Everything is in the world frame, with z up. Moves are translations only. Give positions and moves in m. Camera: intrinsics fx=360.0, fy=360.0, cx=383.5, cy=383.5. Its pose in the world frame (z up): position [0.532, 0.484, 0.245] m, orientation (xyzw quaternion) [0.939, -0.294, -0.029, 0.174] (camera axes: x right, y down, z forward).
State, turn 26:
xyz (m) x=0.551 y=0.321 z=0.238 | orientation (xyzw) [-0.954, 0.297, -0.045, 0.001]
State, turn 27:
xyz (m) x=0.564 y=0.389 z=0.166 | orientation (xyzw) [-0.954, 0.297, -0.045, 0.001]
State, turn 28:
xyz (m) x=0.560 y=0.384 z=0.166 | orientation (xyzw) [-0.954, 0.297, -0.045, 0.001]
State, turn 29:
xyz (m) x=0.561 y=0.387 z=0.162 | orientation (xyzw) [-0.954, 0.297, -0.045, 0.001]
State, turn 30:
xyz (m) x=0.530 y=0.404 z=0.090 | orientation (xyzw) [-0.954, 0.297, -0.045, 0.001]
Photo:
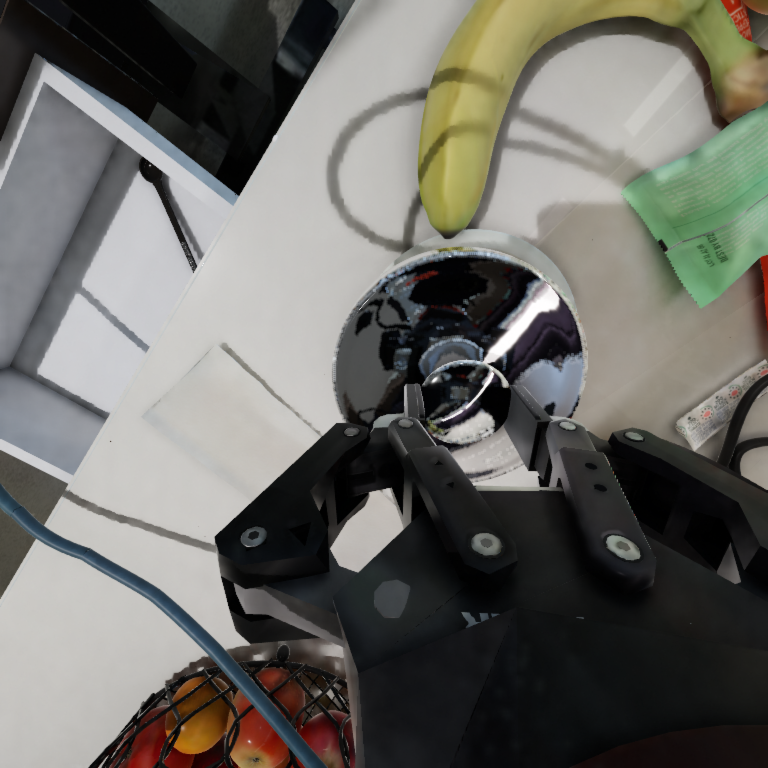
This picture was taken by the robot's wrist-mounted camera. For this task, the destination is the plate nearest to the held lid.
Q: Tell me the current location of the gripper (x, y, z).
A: x=0.530 y=0.404 z=0.090
